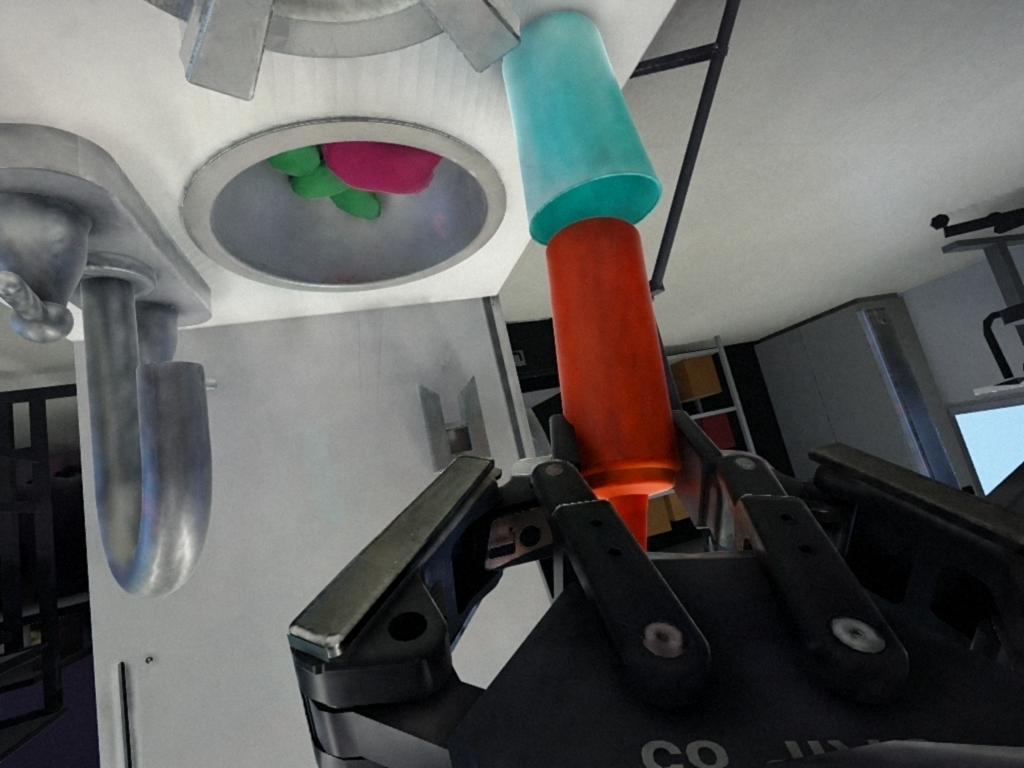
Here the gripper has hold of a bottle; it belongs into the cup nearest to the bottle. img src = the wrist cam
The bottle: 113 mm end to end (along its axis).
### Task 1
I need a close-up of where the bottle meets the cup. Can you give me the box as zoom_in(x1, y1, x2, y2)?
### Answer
zoom_in(320, 70, 880, 630)
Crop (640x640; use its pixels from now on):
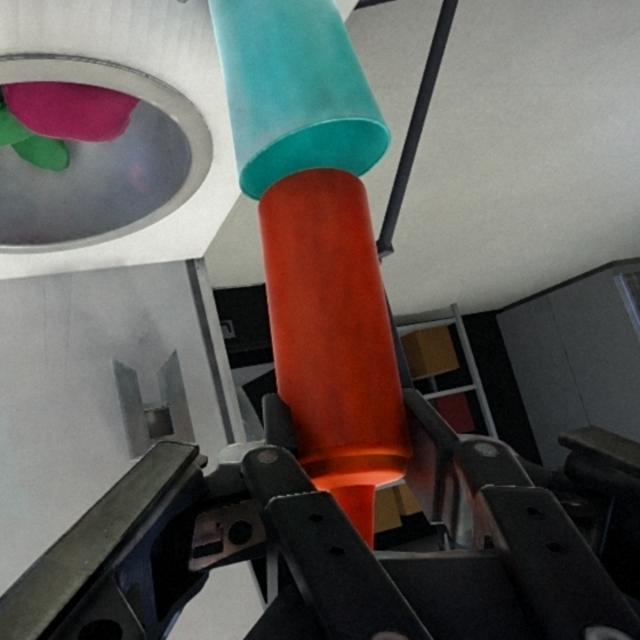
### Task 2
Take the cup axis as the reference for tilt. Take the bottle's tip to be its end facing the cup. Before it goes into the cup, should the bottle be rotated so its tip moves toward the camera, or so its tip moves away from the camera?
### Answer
It should be rotated so its tip moves toward the camera.
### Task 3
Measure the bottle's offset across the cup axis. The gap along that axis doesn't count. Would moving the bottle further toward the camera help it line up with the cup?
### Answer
Yes
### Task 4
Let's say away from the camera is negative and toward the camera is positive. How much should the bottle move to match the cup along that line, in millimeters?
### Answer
+9.9 mm
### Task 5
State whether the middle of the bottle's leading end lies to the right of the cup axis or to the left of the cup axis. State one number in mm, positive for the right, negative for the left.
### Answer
-3.8
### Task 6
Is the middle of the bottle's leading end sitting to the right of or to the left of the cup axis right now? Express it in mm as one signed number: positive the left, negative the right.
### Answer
3.8
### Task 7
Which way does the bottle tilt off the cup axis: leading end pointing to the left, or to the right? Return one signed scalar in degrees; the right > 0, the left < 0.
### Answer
6
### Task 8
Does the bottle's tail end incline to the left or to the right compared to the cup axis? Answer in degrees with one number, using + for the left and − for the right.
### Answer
6
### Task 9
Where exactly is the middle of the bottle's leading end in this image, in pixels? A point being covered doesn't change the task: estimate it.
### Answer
(311, 201)
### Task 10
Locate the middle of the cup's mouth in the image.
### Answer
(314, 165)
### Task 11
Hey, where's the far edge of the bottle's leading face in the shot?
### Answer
(318, 229)
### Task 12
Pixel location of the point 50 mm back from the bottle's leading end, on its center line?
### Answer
(330, 340)
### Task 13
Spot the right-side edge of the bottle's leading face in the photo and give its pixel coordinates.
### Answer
(366, 188)
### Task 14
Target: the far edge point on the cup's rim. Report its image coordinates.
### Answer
(321, 194)
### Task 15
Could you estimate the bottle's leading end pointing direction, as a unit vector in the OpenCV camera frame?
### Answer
[-0.06, -0.93, 0.35]
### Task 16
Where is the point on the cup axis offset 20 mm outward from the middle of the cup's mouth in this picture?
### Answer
(330, 224)
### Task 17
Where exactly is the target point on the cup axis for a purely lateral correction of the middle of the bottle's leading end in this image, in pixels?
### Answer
(319, 185)
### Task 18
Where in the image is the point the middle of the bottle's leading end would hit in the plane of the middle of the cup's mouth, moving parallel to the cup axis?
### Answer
(306, 182)
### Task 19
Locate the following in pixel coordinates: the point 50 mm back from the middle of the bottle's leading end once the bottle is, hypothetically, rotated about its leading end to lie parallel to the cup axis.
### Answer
(350, 345)
